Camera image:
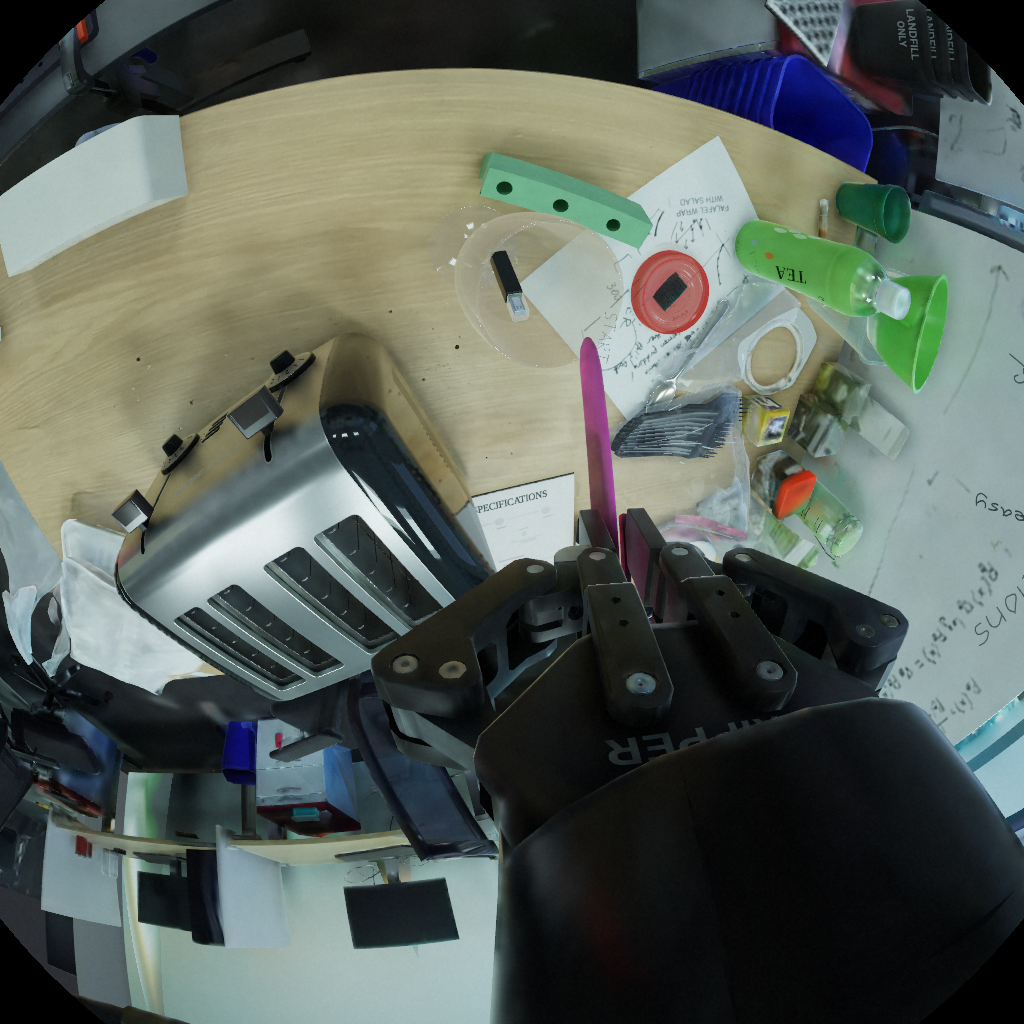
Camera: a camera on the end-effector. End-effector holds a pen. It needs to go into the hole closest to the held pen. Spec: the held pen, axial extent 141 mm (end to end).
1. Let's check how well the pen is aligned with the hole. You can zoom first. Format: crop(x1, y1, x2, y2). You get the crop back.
crop(440, 160, 750, 470)
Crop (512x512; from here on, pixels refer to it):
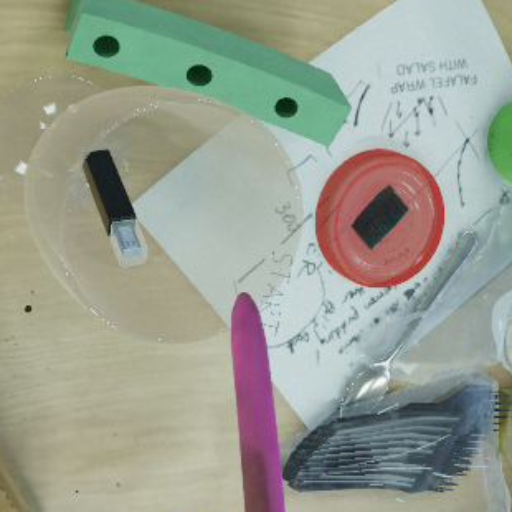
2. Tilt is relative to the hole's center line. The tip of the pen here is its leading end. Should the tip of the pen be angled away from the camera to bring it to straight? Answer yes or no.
yes
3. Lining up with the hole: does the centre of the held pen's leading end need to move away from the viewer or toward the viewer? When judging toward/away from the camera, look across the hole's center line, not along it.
toward
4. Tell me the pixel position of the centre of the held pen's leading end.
(243, 293)
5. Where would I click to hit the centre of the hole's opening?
(199, 75)
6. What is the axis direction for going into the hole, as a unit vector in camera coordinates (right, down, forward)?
[0.01, -0.87, 0.50]
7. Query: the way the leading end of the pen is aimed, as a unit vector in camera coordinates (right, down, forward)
[-0.01, -0.96, 0.29]
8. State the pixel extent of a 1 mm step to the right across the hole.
2.2
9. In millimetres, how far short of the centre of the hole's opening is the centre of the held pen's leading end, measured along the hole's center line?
166.5 mm
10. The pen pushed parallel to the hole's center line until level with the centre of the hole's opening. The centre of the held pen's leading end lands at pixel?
(199, 79)
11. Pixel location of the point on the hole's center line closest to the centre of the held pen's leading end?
(244, 287)
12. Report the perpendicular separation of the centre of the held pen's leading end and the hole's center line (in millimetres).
2.2 mm
